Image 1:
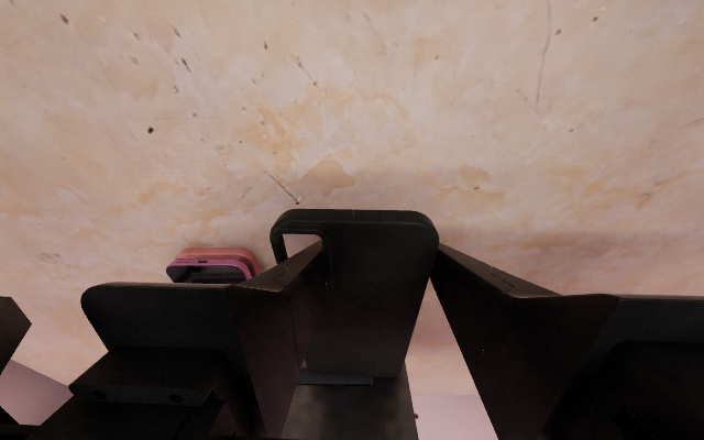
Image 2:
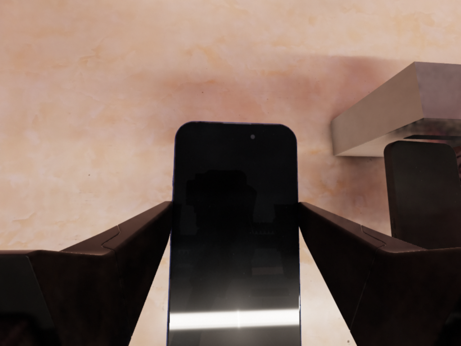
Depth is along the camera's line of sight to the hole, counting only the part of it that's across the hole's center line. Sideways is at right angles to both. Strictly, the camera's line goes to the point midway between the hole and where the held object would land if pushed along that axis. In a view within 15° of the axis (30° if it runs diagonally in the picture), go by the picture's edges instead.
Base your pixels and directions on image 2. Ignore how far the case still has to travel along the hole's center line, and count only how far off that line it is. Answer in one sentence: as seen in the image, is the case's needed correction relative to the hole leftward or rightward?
Its needed correction is rightward.
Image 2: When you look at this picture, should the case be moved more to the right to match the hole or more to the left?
right
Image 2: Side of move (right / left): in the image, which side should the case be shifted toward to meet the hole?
Right
